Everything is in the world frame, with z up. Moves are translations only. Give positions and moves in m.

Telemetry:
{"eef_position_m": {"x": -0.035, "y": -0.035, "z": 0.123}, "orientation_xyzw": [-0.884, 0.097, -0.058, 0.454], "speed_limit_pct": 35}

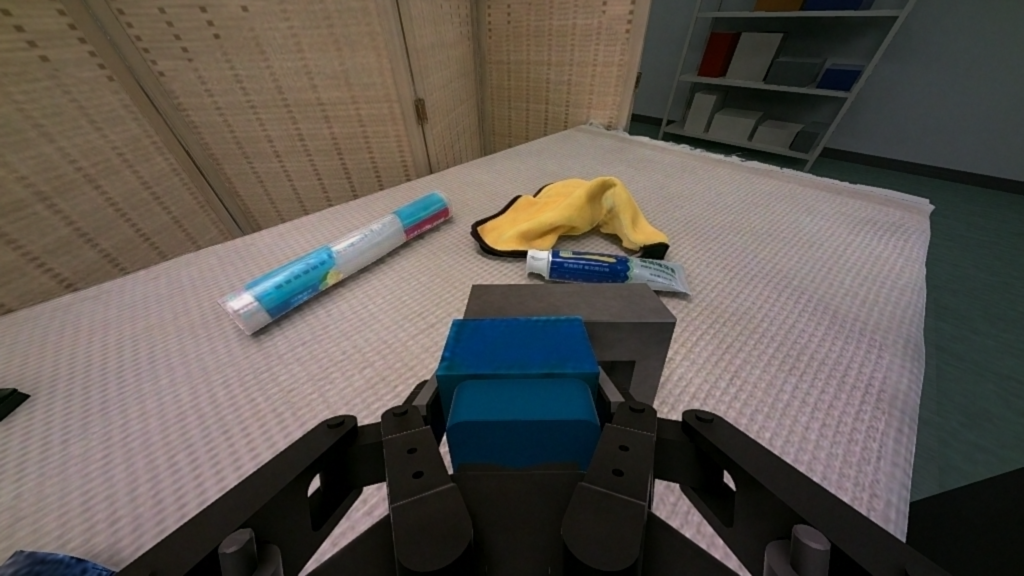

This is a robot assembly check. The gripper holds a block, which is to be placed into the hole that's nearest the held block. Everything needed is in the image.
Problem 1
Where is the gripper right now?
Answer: {"x": -0.035, "y": -0.035, "z": 0.123}
